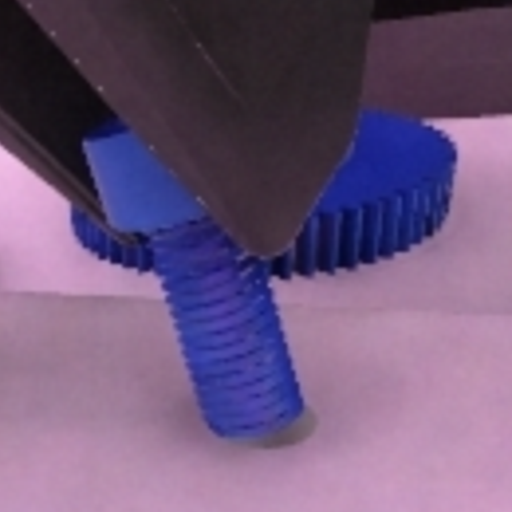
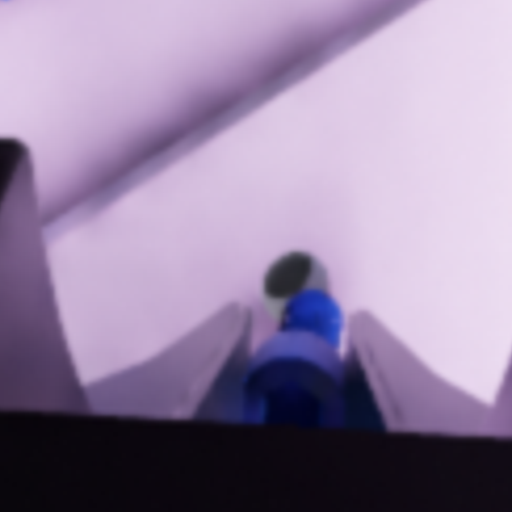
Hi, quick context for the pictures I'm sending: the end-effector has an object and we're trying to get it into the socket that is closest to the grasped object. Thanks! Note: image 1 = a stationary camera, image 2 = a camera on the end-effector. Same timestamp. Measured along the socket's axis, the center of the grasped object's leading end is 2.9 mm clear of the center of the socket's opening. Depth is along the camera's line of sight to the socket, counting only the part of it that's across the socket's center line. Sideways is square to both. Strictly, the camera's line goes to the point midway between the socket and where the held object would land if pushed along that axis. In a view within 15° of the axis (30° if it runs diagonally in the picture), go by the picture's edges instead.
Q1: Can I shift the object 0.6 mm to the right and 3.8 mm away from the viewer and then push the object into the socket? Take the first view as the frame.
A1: Not yet. Tilt the object's rear end 15° to the right and 5° toward the viewer, pivoting on its leading end. Then make that move, and guide it straight in.
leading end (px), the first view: (253, 413)
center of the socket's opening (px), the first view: (260, 416)
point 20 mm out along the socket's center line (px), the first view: (268, 213)
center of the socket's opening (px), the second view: (296, 288)
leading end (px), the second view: (312, 320)
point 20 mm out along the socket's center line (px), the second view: (322, 331)
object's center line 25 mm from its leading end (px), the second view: (291, 406)
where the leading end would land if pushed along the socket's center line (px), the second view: (309, 314)
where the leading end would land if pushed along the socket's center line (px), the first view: (252, 439)

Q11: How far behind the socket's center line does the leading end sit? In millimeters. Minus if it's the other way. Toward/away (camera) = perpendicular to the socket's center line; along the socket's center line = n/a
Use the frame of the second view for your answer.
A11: +3.8
